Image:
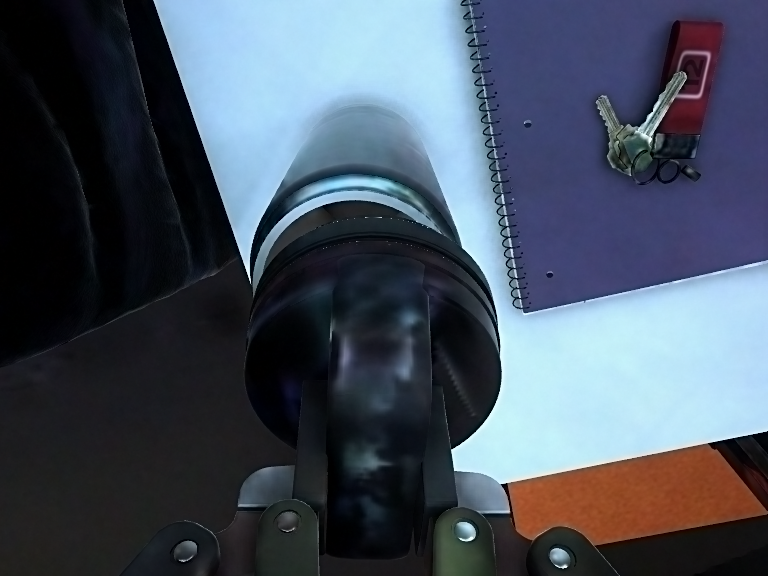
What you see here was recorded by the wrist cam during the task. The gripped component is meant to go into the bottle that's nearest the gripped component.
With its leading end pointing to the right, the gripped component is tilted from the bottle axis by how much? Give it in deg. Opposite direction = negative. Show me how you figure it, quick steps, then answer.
Leading end at (373, 306)
50 mm back along its center line: (372, 420)
If it were straight, that would be at (374, 386)
The difference has a component of 0.0 px to the right
At about 3.79 px/mm, that's 0.0 / 3.79 = 0.0 mm
Its rear end leans asin(0.0 / 50) = 0° that way
Answer: 0
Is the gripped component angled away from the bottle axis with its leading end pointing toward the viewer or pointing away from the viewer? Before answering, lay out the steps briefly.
If it were straight, the gripped component would be seen about 25° from end-on
It's seen about 38° from end-on
Its rear end leans 38 - 25 = 13° away from the viewer, so its leading end points toward the viewer
Answer: toward
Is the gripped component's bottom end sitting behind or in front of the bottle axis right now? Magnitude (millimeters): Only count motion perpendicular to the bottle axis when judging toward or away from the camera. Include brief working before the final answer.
Leading end at (373, 306), bottle at (355, 291)
Gap along the axis ≈ 26.1 mm
Pushed straight in, it lands at (373, 276)
Its miss has a component of 15.4 px toward the viewer
Scale that way ≈ 2.49 px/mm
Offset = 15.4 / 2.49 = 6.2 mm
Answer: 6.2 mm in front
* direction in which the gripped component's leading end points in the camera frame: [-0.01, -0.59, 0.81]
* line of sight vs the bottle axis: 23°
